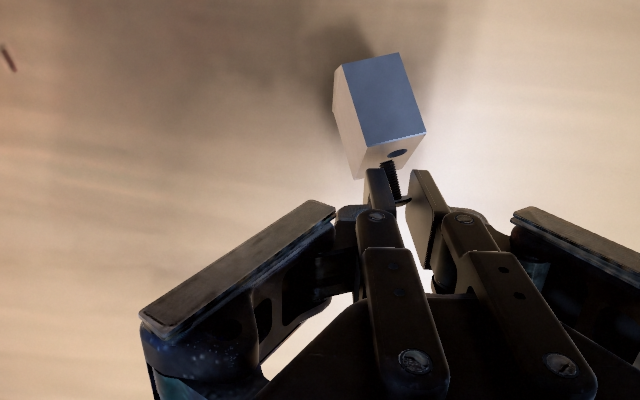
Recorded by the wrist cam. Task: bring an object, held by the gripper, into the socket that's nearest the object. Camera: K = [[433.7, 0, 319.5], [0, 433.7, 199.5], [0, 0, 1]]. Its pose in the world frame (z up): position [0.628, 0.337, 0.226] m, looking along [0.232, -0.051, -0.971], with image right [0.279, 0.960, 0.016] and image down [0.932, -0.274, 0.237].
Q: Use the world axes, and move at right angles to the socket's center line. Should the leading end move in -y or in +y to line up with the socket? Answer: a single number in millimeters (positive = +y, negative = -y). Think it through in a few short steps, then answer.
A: Move right ≈ 5.0 mm, along [-0.06, 0.99, 0.12]
Move away from the camera ≈ 5.4 mm, along [0.45, 0.14, -0.88]
y: 5.0 × 0.99 + 5.4 × 0.14 = 5.7 mm
Final answer: +5.7
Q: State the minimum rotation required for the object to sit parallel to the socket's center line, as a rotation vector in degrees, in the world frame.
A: [-1, -19, 3]
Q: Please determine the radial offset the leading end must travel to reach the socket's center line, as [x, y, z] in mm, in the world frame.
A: [2.1, 5.7, -4.2]
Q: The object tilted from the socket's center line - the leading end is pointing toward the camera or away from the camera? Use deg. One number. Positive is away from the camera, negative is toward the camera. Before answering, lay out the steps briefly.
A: Leading end at (386, 161)
10 mm back along its center line: (391, 186)
If it were straight, that would be at (393, 184)
The difference has a component of 1.8 px away from the camera
At about 0.57 px/mm, that's 1.8 / 0.57 = 3.2 mm
Its back end leans asin(3.2 / 10) = 19° that way, so its leading end points toward the camera
Final answer: -19
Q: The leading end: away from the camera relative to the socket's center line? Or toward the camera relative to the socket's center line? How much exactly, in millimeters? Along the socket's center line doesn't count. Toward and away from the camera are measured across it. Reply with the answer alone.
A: toward, 5.4 mm
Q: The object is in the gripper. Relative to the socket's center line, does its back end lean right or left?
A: left
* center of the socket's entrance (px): (397, 153)
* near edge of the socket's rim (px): (396, 150)
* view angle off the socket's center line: 73°
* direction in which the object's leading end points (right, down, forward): [-0.23, -0.97, -0.10]
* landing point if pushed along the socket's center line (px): (383, 153)
